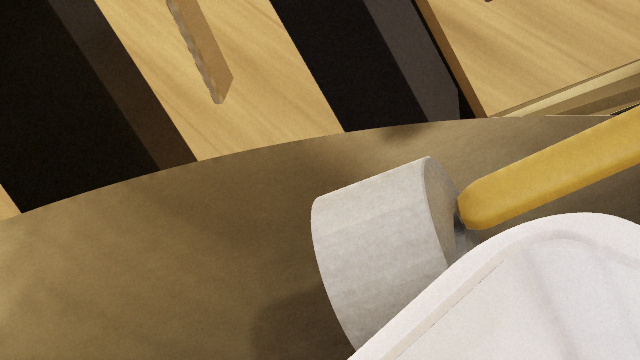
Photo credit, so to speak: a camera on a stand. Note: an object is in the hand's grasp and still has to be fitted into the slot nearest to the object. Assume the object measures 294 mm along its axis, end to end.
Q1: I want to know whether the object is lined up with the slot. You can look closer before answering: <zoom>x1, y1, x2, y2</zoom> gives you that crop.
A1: <zoom>400, 120, 640, 360</zoom>
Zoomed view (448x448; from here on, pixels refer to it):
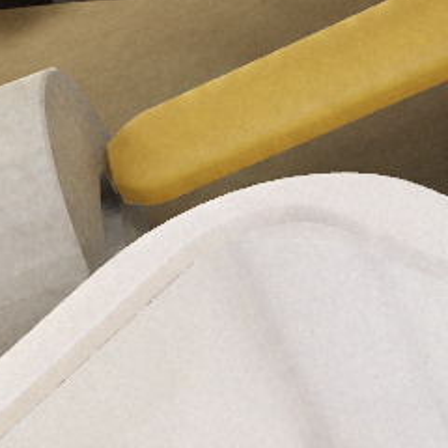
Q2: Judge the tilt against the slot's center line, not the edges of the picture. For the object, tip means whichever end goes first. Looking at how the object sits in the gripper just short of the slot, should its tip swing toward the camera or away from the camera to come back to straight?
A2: Its tip should swing 3° away from the camera.
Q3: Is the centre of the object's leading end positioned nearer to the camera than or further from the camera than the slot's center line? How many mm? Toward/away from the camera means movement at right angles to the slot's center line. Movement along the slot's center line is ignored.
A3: Further, 7 mm
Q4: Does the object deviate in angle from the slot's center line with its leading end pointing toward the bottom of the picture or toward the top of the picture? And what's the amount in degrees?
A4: Down, 2°
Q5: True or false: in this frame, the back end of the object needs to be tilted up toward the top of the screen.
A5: False
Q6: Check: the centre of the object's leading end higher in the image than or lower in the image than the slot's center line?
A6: Higher
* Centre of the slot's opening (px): [113, 229]
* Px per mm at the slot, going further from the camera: 1.4
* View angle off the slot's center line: 78°
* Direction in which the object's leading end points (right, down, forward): [-0.90, 0.38, 0.21]
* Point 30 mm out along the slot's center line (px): [299, 161]
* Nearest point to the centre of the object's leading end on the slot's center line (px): [125, 224]
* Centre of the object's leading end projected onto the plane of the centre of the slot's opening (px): [104, 177]
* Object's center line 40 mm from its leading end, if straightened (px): [362, 83]
